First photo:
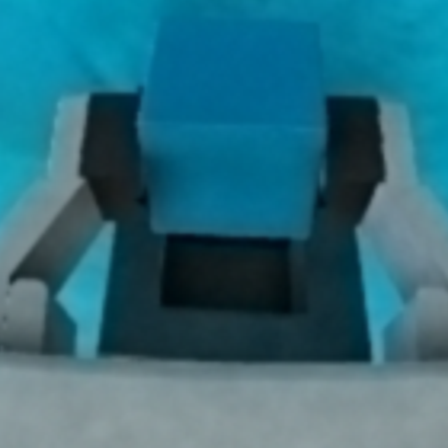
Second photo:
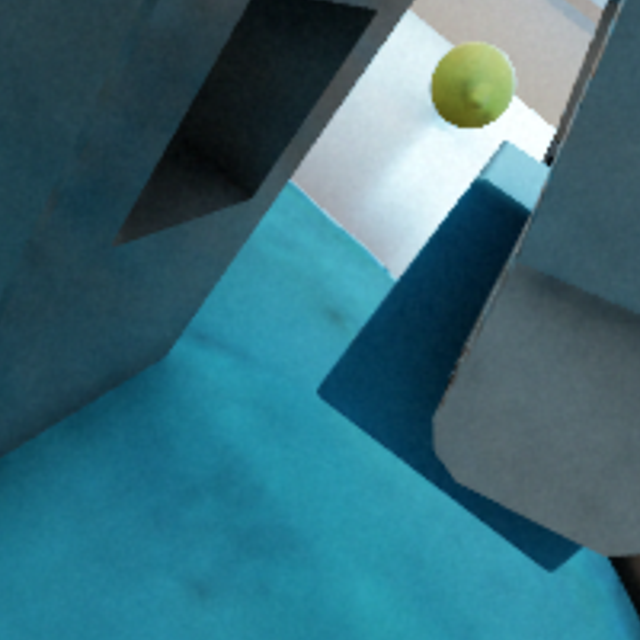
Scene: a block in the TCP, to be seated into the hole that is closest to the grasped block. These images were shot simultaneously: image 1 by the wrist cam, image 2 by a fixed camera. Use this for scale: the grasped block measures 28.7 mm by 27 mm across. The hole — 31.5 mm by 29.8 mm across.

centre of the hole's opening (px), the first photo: (233, 253)
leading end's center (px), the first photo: (233, 179)
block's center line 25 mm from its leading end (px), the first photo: (235, 84)
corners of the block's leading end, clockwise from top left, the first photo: (166, 126), (305, 131), (309, 240), (151, 233)
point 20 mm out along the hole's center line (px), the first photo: (243, 192)
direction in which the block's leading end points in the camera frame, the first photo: [0.01, 0.63, 0.78]
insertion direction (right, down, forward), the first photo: [-0.08, 0.67, 0.73]
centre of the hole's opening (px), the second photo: (253, 121)
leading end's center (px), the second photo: (416, 255)
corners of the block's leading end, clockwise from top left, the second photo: (505, 136), (477, 175), (311, 395), (378, 305)
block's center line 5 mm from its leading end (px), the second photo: (453, 282)
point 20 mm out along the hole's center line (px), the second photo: (388, 238)
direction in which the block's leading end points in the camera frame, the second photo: [-0.79, -0.60, 0.12]
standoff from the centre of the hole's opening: 23.3 mm
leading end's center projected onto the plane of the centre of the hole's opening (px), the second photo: (262, 121)
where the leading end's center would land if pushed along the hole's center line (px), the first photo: (222, 251)
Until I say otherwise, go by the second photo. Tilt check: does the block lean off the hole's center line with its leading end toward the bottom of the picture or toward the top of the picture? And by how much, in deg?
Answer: down, 5.3°
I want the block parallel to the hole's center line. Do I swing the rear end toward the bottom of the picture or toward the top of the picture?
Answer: down
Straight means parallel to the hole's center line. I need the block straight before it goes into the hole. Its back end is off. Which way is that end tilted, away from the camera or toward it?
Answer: Away from the camera.
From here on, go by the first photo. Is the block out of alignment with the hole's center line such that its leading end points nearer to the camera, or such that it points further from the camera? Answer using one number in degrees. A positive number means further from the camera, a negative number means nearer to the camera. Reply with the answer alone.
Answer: 4.4
